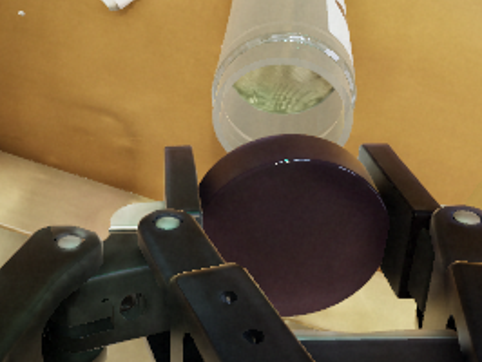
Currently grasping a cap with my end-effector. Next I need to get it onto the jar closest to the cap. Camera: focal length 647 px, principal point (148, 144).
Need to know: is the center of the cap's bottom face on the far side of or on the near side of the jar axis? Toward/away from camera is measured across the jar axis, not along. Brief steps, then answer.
Leading end at (282, 214), jar at (281, 119)
Gap along the axis ≈ 34.8 mm
Pushed straight on, it lands at (285, 136)
Its miss has a component of 16.5 px to the far side
Scale that way ≈ 3.02 px/mm
Offset = 16.5 / 3.02 = 5.5 mm
So: far side
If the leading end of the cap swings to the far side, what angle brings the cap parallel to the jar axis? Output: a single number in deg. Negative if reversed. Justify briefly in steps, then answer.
Leading end at (282, 214)
10 mm back along its center line: (289, 239)
If it were straight, that would be at (280, 242)
The difference has a component of 2.7 px to the near side
At about 3.32 px/mm, that's 2.7 / 3.32 = 0.8 mm
Its rear end leans asin(0.8 / 10) = 5° that way, so its leading end points to the far side
So: -5
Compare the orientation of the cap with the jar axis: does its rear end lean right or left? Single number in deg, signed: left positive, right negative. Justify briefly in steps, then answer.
Leading end at (282, 214)
10 mm back along its center line: (289, 239)
If it were straight, that would be at (280, 242)
The difference has a component of 8.6 px right
At about 4.51 px/mm, that's 8.6 / 4.51 = 1.9 mm
Its rear end leans asin(1.9 / 10) = 11° that way, so its leading end points left
So: -11
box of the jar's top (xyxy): [212, 57, 352, 174]
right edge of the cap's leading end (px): (375, 210)
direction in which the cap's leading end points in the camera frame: [0.01, -0.48, 0.88]
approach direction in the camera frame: [0.19, -0.55, 0.81]
